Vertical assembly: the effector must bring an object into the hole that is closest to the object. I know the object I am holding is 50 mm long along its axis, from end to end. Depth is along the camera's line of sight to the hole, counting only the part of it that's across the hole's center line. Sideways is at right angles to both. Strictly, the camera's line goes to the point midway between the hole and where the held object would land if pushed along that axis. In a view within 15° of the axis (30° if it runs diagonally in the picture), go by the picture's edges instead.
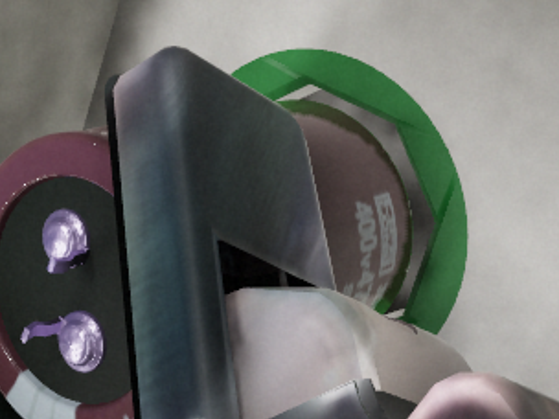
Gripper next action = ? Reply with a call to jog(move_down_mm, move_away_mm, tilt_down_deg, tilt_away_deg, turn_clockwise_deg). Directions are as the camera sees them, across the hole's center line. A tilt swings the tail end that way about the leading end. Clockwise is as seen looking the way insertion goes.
jog(-0.3, 2.6, 1, 0, 0)
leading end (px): (308, 217)
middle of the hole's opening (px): (310, 214)
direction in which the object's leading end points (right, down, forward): [0.58, 0.03, 0.81]
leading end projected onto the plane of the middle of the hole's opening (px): (326, 211)
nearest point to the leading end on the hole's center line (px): (291, 220)
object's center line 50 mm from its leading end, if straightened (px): (44, 307)
